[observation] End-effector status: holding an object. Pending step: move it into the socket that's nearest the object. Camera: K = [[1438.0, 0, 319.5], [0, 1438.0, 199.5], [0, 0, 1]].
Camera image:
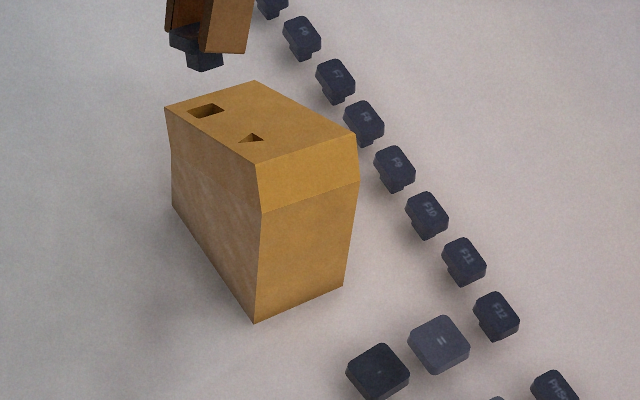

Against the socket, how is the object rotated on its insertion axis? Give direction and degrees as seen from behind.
Anticlockwise 6.4°

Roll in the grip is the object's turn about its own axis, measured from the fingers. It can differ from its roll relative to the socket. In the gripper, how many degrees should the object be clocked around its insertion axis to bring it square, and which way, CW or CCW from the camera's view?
6.7° CW

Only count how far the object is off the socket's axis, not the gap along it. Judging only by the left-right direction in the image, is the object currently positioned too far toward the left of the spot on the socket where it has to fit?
No

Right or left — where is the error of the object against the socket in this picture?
Right

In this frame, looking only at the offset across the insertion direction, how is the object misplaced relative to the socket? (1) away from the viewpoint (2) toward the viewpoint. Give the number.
2
